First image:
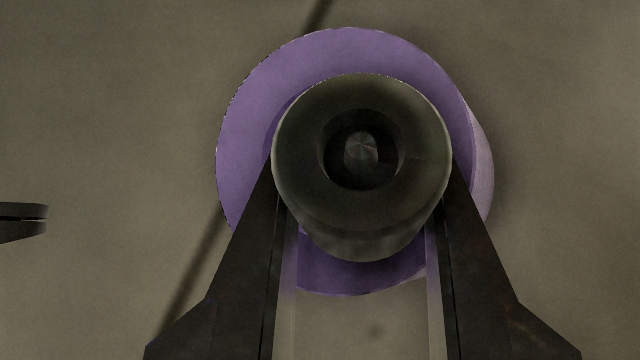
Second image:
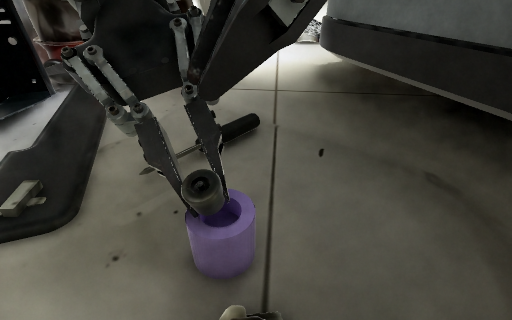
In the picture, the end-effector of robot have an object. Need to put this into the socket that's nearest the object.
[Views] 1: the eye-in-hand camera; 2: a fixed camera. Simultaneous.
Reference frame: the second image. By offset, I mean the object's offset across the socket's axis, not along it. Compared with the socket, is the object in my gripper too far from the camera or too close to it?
It's too far from the camera.
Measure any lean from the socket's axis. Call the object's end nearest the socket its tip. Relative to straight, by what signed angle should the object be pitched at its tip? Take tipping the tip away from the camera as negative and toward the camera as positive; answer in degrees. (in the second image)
+18°
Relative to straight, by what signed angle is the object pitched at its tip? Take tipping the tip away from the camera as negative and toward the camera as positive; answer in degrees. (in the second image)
-18°
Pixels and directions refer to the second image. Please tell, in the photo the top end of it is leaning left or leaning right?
left
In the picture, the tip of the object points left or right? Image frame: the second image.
right
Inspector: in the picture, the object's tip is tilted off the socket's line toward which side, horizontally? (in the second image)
Right
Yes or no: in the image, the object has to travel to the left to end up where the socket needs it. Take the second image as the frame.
No
